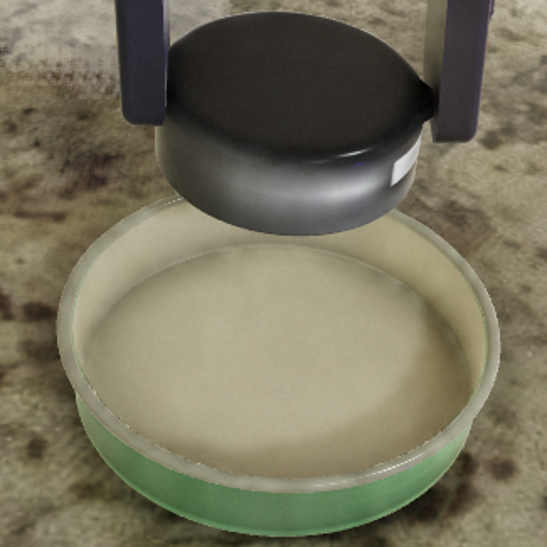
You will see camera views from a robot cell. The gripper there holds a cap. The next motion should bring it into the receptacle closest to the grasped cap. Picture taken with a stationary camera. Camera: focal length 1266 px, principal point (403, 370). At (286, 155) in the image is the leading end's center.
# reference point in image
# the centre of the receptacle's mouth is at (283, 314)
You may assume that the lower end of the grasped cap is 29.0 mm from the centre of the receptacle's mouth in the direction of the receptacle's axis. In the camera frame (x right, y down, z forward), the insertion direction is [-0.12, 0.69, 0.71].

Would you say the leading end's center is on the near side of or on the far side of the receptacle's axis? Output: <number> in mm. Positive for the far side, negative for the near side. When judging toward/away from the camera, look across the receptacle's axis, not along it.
5
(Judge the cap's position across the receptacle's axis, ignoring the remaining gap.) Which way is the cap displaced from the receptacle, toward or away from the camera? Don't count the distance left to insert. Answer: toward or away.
away
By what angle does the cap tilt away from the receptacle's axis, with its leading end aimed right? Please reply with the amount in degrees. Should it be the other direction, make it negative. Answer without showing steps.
-1
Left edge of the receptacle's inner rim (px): (71, 298)
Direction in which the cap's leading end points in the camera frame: [-0.13, 0.70, 0.70]
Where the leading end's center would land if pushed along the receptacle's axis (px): (277, 292)
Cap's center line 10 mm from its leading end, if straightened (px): (290, 101)
